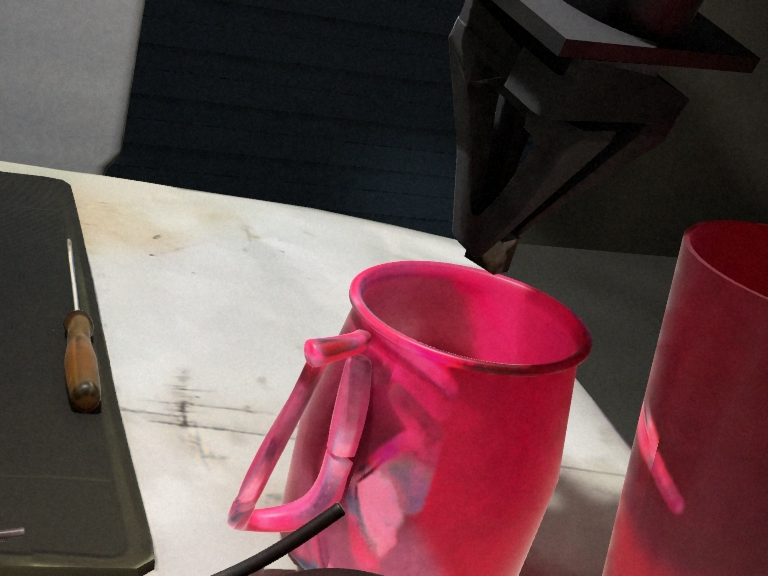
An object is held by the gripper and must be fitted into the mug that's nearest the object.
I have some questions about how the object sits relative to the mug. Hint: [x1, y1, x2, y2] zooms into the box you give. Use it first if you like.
[220, 206, 590, 576]
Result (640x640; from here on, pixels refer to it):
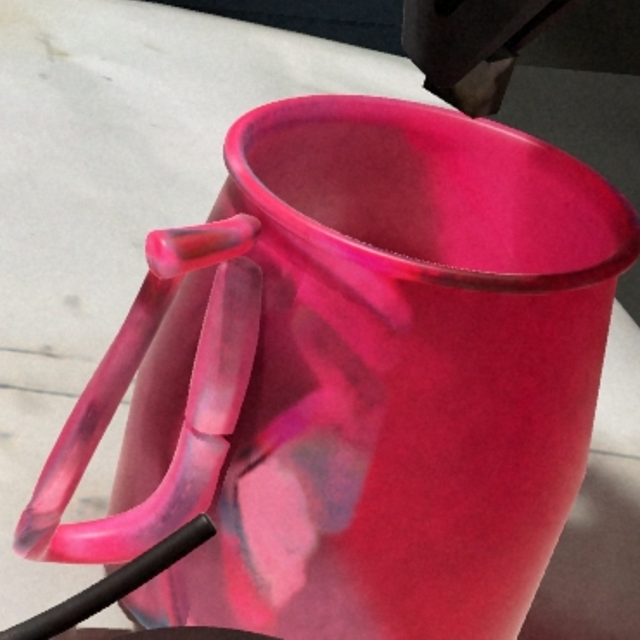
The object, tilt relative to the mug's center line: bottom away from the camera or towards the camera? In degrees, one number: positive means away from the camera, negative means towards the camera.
3
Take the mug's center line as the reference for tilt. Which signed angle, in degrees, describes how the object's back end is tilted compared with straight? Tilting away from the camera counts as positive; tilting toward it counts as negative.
-3°
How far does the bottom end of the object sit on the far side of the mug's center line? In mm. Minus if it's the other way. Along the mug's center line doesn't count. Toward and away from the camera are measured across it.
-7.1
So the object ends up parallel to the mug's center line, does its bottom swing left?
No
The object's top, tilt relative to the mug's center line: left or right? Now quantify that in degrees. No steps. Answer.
3° right
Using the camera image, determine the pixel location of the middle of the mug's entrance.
(435, 182)
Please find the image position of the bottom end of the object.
(461, 98)
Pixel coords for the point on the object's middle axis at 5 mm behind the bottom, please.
(468, 77)
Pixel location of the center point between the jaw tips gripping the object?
(440, 65)
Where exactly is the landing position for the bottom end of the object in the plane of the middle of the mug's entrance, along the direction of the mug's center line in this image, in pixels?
(436, 195)
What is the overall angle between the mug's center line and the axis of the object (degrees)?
4
